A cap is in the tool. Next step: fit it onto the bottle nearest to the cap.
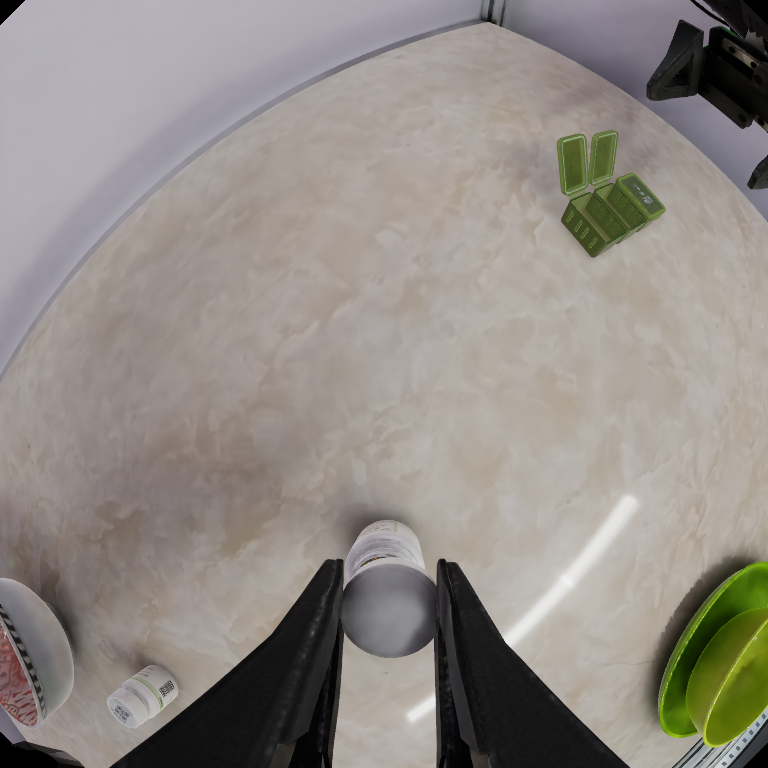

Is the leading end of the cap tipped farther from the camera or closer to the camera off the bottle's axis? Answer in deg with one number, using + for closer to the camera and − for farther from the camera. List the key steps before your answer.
If it were straight, the cap would be seen about 22° from end-on
It's seen about 14° from end-on
Its back end leans 22 - 14 = 8° closer to the camera, so its leading end points farther from the camera
Answer: -8

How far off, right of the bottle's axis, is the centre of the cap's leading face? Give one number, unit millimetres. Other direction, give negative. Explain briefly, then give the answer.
Leading end at (391, 601), bottle at (382, 583)
Gap along the axis ≈ 27.4 mm
Pushed straight on, it lands at (392, 576)
Its miss has a component of 9.3 px right
Scale that way ≈ 2.68 px/mm
Offset = 9.3 / 2.68 = 3.5 mm
Answer: +3.5

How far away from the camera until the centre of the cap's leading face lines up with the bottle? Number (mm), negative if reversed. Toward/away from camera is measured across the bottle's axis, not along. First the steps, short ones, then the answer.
Leading end at (391, 601), bottle at (382, 583)
Gap along the axis ≈ 27.4 mm
Pushed straight on, it lands at (392, 576)
Its miss has a component of 8.5 px closer to the camera
Scale that way ≈ 2.43 px/mm
Offset = 8.5 / 2.43 = 3.5 mm
Answer: +3.5

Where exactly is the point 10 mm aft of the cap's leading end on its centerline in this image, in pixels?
(390, 610)

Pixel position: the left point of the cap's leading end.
(344, 596)

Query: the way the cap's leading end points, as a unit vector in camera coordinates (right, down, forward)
[0.03, 0.34, 0.94]
